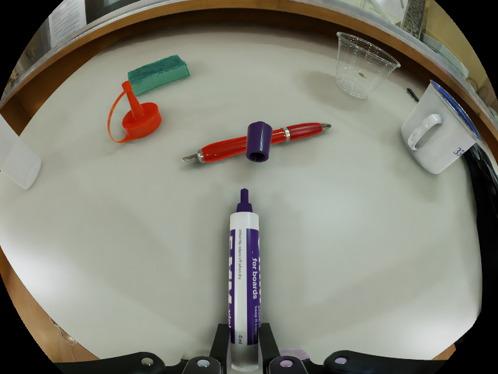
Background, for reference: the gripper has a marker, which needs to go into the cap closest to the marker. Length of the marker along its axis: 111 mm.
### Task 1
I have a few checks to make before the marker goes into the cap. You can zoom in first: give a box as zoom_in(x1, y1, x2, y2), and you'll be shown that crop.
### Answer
zoom_in(190, 130, 320, 260)
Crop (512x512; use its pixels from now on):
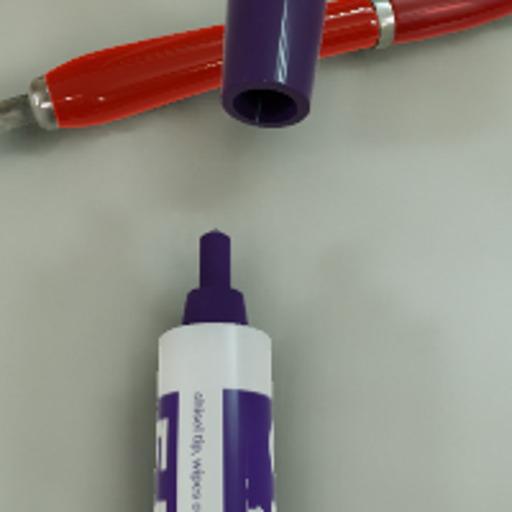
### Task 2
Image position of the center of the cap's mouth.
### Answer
(265, 106)
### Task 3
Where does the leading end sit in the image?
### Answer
(215, 228)
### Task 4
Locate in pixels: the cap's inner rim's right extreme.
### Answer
(297, 110)
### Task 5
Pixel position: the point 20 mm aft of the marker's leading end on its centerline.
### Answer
(214, 345)
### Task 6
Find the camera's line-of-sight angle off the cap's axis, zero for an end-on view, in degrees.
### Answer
58.8°
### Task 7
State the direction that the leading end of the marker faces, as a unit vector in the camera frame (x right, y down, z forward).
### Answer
[-0.01, -0.89, 0.46]
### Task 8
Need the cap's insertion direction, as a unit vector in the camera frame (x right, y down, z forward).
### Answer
[0.11, -0.92, 0.37]
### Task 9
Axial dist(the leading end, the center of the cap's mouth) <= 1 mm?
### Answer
no
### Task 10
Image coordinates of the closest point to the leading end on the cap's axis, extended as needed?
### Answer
(252, 225)
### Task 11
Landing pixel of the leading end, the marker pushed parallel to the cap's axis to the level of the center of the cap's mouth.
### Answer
(230, 112)
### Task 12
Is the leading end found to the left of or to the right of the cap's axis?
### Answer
left
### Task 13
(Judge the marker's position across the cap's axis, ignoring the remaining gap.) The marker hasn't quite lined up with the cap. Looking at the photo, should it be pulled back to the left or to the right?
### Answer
It should be pulled back to the right.
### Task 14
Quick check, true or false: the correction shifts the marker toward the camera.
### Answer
True
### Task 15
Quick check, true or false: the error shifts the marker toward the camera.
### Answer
False
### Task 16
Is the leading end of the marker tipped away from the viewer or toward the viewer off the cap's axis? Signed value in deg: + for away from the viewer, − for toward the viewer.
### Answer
6.0
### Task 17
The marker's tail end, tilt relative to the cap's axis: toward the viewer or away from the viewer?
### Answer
toward
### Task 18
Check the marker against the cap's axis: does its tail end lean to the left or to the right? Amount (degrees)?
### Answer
right, 6.7°
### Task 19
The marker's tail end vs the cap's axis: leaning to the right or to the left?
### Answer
right
